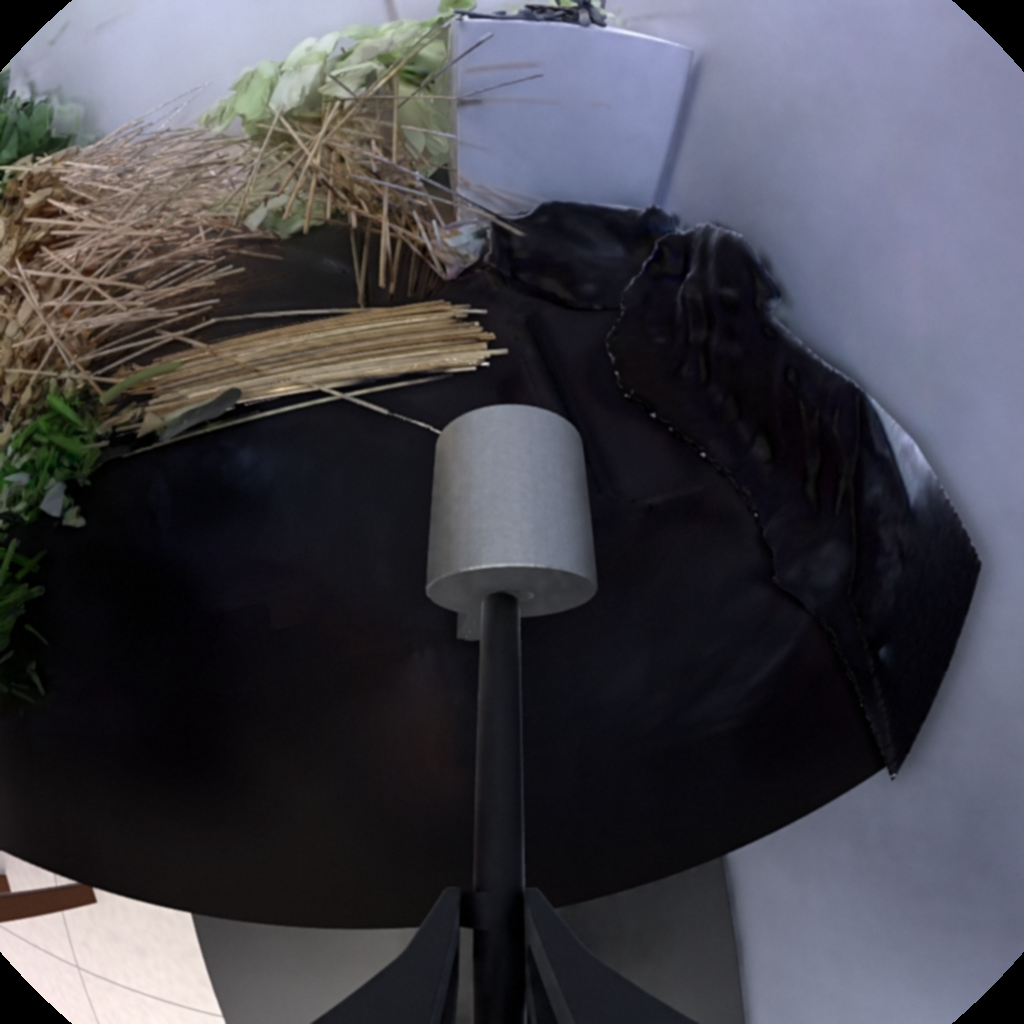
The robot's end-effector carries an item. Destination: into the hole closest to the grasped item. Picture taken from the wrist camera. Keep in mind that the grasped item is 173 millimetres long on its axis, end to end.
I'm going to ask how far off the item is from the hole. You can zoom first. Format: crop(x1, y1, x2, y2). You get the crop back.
crop(380, 540, 580, 740)
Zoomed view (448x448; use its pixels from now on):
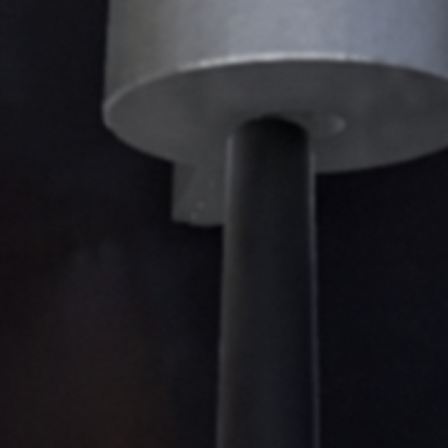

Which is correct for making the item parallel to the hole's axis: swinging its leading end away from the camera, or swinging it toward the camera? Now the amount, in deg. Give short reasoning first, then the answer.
If it were straight, the item would be seen about 73° from end-on
It's seen about 54° from end-on
Its tail end leans 73 - 54 = 19° toward the camera, so its leading end points away from the camera
=> Toward, 19 degrees

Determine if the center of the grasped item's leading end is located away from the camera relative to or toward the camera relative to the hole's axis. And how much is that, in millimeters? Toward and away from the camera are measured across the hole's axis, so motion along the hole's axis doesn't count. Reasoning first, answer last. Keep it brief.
Leading end at (270, 141), hole at (295, 125)
Gap along the axis ≈ 2.4 mm
Pushed straight in, it lands at (270, 126)
Its miss has a component of 0.3 px away from the camera
Scale that way ≈ 2.0 px/mm
Offset = 0.3 / 2.0 = 0.2 mm
=> Away, 0.2 mm

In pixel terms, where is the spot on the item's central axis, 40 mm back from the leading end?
(267, 393)

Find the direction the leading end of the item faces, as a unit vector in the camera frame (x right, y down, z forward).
[0.00, -0.68, 0.73]

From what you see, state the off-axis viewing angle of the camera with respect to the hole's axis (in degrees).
73 degrees

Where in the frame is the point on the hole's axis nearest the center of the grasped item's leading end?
(295, 141)
